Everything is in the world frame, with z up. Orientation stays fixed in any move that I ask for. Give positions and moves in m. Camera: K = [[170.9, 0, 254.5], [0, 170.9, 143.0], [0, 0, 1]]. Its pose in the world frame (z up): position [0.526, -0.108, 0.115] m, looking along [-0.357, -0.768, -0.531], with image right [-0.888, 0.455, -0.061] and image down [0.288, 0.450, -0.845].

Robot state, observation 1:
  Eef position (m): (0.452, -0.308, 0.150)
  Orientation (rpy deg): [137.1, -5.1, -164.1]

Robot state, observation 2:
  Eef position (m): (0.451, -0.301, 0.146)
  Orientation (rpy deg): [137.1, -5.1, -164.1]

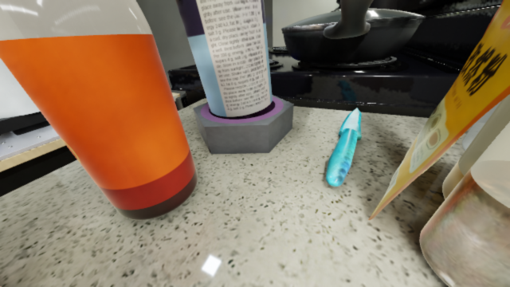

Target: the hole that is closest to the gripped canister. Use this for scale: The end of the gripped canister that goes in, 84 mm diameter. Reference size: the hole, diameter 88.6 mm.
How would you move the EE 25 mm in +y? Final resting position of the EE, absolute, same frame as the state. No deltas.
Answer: (0.451, -0.276, 0.146)
